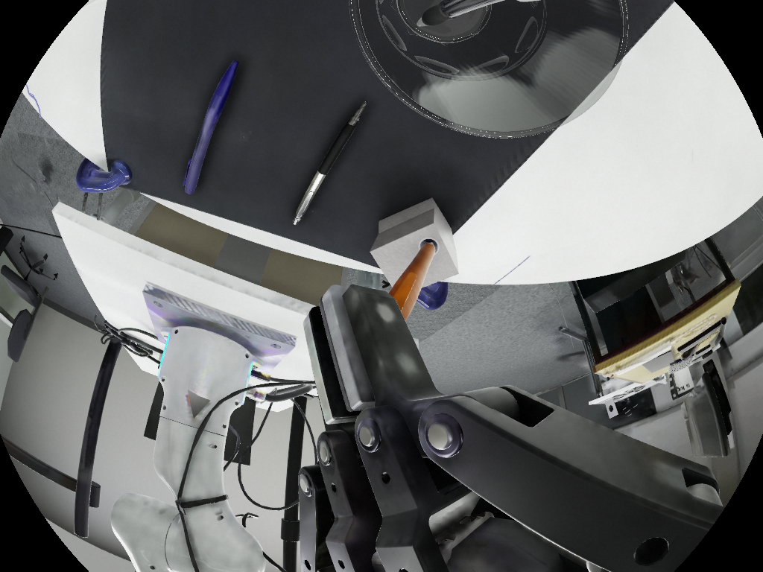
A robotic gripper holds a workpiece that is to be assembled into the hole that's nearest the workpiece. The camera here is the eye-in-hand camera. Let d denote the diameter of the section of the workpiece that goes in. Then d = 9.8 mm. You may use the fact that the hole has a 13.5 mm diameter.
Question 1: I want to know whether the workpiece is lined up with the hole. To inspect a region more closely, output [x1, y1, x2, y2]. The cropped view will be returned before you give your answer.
[370, 210, 470, 310]
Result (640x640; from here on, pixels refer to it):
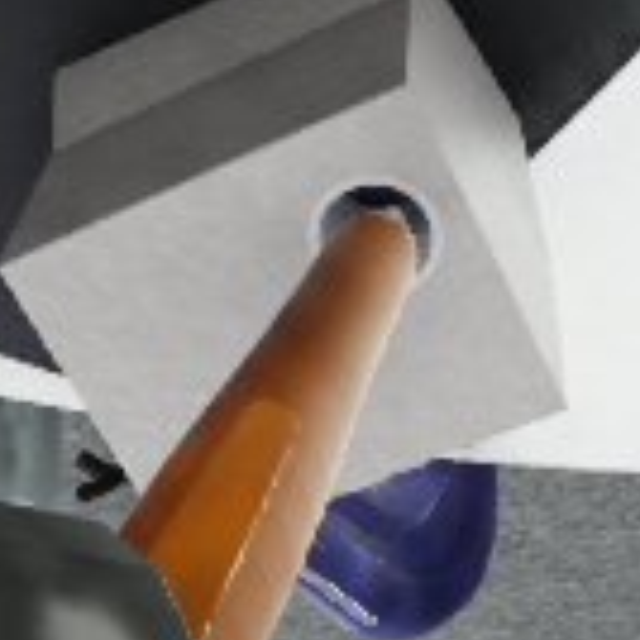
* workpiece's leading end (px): [393, 217]
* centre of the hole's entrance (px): [375, 238]
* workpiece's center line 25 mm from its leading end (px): [361, 276]
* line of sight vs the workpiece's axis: 16°
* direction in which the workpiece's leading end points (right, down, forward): [0.30, -0.38, 0.88]
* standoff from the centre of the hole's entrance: 2.1 mm
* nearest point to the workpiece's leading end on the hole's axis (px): [374, 245]
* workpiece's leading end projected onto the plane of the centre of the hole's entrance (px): [394, 210]
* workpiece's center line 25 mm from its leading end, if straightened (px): [387, 318]

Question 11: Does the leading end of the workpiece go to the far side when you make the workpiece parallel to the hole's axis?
no

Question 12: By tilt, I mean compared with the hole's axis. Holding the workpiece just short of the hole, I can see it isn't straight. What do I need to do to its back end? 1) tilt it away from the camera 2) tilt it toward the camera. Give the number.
1

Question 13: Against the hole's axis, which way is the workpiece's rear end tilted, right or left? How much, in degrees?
7° left

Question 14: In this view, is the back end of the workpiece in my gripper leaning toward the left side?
Yes

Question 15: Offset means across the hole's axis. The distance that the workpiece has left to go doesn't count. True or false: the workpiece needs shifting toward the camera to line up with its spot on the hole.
False

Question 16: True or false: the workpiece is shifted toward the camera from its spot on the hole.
True

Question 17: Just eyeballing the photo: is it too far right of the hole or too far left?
It's too far right.
